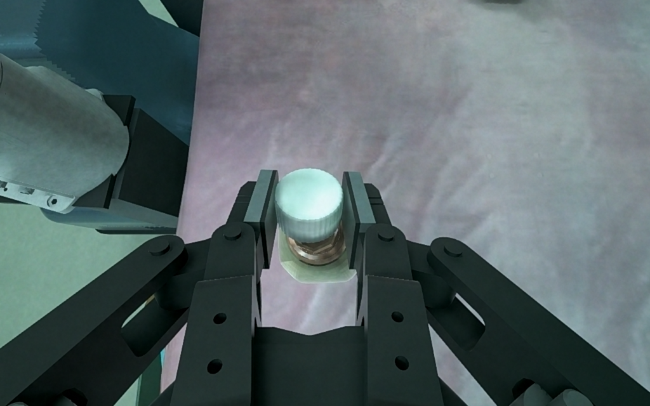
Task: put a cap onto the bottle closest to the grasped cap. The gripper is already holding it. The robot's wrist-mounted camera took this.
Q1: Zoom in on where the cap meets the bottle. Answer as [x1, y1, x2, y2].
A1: [250, 170, 380, 300]
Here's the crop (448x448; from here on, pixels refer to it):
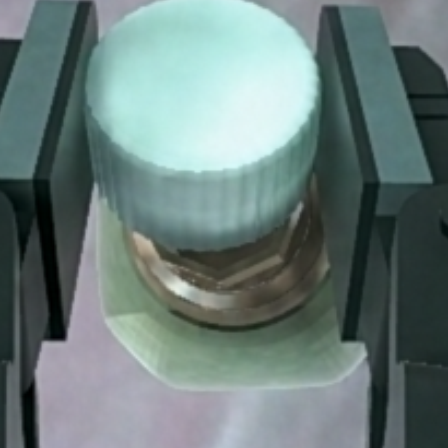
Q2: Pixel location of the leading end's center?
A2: (204, 155)
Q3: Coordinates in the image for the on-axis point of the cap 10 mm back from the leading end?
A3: (203, 107)
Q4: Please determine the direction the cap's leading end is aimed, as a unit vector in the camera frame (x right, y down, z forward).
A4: [-0.03, 0.62, 0.79]
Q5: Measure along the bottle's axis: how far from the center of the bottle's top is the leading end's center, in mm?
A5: Can't tell exactly from nearly end-on: roughly 8 to 23 mm. A look from the side would help.
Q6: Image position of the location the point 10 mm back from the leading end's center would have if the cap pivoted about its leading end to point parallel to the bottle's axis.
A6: (193, 140)
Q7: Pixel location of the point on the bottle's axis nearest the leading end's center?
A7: (204, 181)
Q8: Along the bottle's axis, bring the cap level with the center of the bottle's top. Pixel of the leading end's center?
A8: (216, 174)
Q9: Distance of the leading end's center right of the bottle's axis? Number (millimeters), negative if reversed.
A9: 0
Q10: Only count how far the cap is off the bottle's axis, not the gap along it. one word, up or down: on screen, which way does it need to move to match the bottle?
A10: down
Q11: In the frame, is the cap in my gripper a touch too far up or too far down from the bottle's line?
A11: up
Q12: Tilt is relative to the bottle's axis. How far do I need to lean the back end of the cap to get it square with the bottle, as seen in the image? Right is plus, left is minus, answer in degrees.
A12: -6°
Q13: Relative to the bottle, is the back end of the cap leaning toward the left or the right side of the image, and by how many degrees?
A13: Toward the right side, 6 degrees
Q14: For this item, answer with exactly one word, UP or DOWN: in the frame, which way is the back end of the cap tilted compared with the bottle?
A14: UP
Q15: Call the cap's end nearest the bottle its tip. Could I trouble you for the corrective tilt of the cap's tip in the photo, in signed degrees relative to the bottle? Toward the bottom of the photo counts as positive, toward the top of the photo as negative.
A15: -25°
